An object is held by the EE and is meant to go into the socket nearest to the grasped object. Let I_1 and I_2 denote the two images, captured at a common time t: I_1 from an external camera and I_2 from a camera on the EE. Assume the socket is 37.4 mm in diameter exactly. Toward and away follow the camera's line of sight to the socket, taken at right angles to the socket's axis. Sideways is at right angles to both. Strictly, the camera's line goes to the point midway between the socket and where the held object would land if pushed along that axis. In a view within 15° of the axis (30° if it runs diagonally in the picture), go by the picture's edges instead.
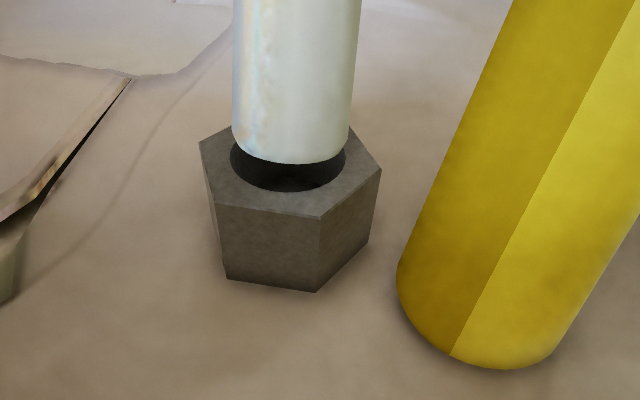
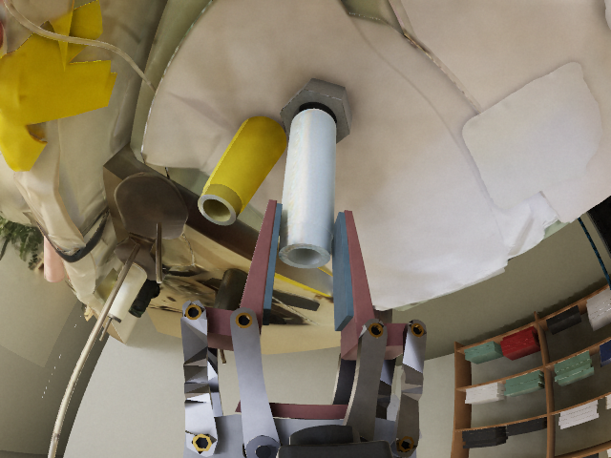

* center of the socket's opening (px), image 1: (288, 154)
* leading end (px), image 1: (289, 140)
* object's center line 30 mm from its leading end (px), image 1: (295, 42)
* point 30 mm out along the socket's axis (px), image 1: (288, 66)
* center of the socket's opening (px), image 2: (314, 122)
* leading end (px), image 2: (313, 126)
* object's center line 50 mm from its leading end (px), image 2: (310, 166)
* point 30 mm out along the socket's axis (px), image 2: (307, 139)
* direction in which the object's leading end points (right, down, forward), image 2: [0.06, -0.82, 0.56]
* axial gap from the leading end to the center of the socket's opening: 4.9 mm
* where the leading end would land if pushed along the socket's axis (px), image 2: (314, 123)
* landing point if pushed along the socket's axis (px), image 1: (289, 153)
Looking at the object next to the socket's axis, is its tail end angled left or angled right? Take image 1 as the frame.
right
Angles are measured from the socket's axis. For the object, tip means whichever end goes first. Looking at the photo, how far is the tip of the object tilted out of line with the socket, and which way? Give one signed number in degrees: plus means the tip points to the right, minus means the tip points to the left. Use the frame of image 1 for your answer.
-3°
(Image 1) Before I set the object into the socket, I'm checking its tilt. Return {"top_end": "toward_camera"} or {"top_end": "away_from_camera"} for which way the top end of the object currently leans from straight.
{"top_end": "away_from_camera"}
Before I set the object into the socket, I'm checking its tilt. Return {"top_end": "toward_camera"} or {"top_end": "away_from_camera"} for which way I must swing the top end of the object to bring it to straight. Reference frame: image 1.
{"top_end": "toward_camera"}
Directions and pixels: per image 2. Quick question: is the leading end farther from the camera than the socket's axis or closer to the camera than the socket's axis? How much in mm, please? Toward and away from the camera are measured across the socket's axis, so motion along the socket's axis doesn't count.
farther, 0.6 mm
